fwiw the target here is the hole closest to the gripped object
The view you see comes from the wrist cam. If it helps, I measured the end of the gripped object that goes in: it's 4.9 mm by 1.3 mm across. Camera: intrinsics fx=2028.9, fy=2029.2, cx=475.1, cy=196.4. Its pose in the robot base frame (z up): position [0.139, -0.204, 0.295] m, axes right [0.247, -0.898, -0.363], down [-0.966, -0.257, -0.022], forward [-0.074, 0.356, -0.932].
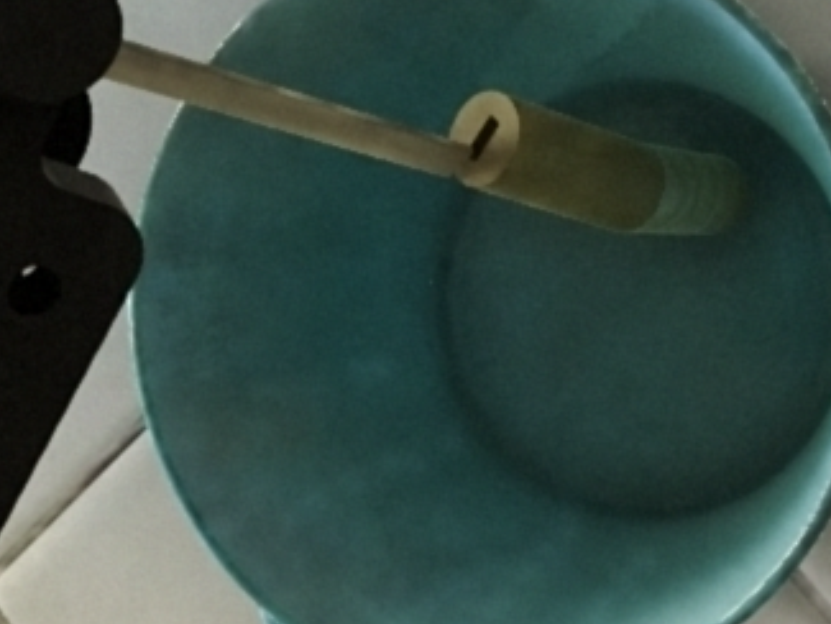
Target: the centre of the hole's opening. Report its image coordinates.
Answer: (482, 138)
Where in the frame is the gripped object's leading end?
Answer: (458, 161)
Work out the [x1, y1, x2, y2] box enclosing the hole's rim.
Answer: [465, 113, 500, 163]
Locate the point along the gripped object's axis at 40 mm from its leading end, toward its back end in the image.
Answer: (201, 84)
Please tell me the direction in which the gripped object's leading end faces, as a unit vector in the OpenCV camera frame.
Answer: [0.67, 0.19, 0.72]
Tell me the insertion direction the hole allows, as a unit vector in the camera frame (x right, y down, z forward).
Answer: [0.69, 0.21, 0.69]
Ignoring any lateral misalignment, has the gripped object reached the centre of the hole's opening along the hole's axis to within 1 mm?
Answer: Yes
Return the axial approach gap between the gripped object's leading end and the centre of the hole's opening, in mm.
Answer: 0.1 mm
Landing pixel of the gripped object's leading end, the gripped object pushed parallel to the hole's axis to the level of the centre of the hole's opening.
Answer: (459, 161)
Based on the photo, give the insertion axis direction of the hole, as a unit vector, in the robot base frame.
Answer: [-0.08, -0.43, -0.90]
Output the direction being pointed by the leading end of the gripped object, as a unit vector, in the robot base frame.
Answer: [-0.07, -0.39, -0.92]
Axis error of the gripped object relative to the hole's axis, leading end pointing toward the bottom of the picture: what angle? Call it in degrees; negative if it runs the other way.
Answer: -1
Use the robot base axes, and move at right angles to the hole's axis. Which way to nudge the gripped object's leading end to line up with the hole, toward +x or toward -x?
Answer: +x
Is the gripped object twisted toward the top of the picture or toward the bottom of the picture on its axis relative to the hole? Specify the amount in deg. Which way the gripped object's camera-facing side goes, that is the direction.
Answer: Down, 15°
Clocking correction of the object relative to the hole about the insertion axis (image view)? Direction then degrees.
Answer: CCW 15 deg
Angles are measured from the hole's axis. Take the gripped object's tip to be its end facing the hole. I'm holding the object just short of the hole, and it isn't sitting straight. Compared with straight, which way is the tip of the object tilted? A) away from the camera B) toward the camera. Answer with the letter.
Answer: A
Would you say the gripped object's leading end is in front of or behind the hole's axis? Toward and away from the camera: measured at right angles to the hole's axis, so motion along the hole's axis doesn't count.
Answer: Behind
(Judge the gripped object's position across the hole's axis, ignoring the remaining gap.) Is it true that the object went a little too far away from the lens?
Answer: Yes
